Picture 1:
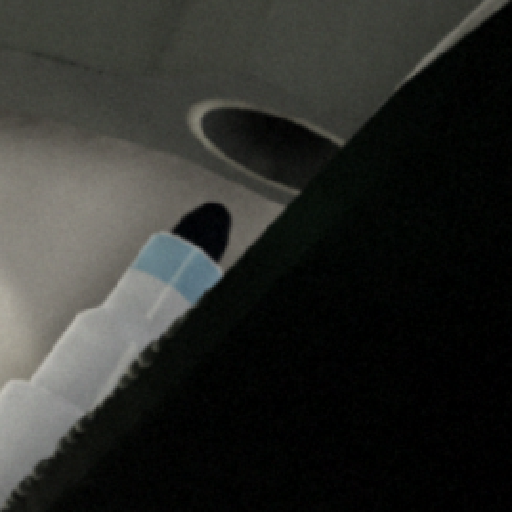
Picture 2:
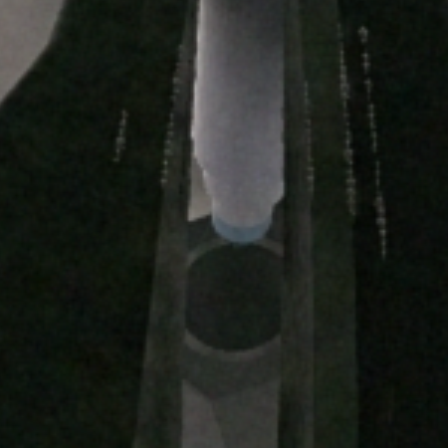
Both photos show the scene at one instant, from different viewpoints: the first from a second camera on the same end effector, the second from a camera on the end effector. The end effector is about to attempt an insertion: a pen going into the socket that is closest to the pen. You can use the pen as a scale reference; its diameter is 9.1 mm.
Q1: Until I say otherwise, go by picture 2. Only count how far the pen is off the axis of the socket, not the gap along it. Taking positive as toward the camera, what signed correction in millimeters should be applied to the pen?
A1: +3 mm
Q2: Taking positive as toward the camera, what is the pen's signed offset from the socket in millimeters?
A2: -3 mm
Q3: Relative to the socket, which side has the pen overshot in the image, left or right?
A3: Right
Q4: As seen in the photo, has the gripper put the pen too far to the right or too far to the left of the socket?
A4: It has put it too far to the right.
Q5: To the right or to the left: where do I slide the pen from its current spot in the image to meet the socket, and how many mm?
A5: To the left, 1 mm
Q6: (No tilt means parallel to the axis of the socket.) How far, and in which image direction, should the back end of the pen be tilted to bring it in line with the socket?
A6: 10° to the left
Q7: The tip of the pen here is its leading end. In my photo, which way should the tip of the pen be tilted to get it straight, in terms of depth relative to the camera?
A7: Toward the camera
